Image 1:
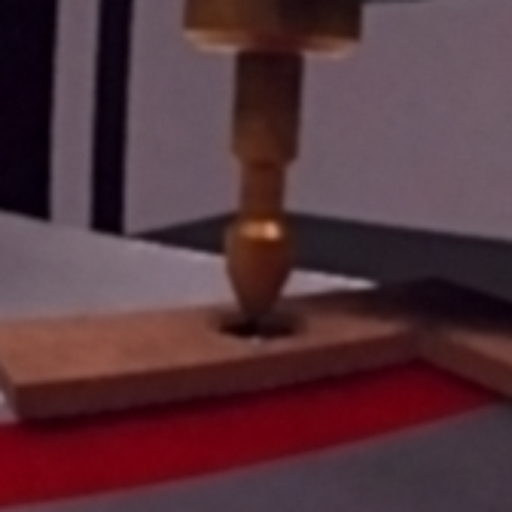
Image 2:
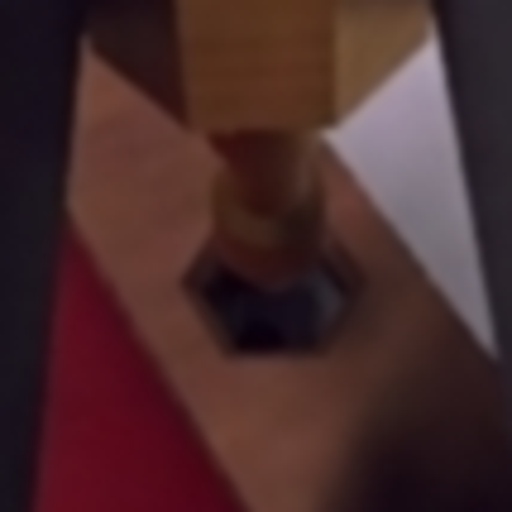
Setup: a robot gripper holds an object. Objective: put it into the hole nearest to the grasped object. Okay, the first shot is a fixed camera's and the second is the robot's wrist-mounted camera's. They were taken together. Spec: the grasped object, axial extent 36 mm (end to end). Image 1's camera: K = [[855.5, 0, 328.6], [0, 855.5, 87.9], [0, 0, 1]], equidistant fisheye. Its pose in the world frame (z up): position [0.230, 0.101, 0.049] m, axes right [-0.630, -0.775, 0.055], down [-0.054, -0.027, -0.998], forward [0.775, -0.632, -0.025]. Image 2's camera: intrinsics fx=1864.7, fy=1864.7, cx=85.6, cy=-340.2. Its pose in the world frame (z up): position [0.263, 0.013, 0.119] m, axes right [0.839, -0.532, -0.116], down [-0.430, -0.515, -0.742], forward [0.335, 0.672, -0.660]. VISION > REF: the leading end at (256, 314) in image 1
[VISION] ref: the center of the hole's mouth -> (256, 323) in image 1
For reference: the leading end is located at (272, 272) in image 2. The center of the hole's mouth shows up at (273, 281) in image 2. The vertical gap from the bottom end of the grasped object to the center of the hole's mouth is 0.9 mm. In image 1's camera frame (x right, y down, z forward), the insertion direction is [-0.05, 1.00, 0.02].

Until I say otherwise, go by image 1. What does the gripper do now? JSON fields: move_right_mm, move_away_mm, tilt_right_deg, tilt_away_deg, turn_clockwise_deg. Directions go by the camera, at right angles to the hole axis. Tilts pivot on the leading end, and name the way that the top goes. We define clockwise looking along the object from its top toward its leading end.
{"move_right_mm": 0.1, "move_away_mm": 0.0, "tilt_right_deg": 0, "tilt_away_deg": -1, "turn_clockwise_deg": 0}
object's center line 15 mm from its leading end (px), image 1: (264, 148)
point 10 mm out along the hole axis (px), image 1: (261, 215)
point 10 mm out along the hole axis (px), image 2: (263, 178)
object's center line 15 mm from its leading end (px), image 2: (263, 112)
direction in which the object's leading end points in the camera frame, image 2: [0.10, 0.74, 0.67]
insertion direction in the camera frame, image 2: [0.12, 0.74, 0.66]
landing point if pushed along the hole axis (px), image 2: (273, 280)
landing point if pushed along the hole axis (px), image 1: (255, 323)
